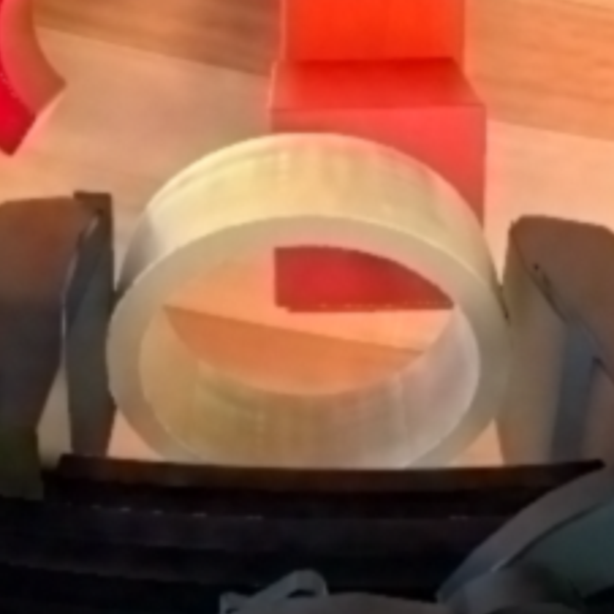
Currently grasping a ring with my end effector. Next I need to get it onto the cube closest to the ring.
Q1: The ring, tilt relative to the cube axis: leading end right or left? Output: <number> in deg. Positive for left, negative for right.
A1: -2
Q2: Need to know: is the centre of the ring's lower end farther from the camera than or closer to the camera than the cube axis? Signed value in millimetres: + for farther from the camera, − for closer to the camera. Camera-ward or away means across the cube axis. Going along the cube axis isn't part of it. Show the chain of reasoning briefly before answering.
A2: Leading end at (308, 288), cube at (379, 211)
Gap along the axis ≈ 24.8 mm
Pushed straight on, it lands at (305, 213)
Its miss has a component of 8.3 px closer to the camera
Scale that way ≈ 6.88 px/mm
Offset = 8.3 / 6.88 = 1.2 mm
Answer: -1.2
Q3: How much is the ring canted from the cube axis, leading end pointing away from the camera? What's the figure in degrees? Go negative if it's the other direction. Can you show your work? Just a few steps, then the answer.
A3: Leading end at (308, 288)
10 mm back along its center line: (309, 347)
If it were straight, that would be at (309, 329)
The difference has a component of 19.9 px farther from the camera
At about 8.48 px/mm, that's 19.9 / 8.48 = 2.3 mm
Its back end leans asin(2.3 / 10) = 13° that way, so its leading end points closer to the camera
Answer: -13
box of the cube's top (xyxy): [267, 103, 489, 311]
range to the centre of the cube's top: 13.7 cm
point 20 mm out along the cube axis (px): (393, 270)
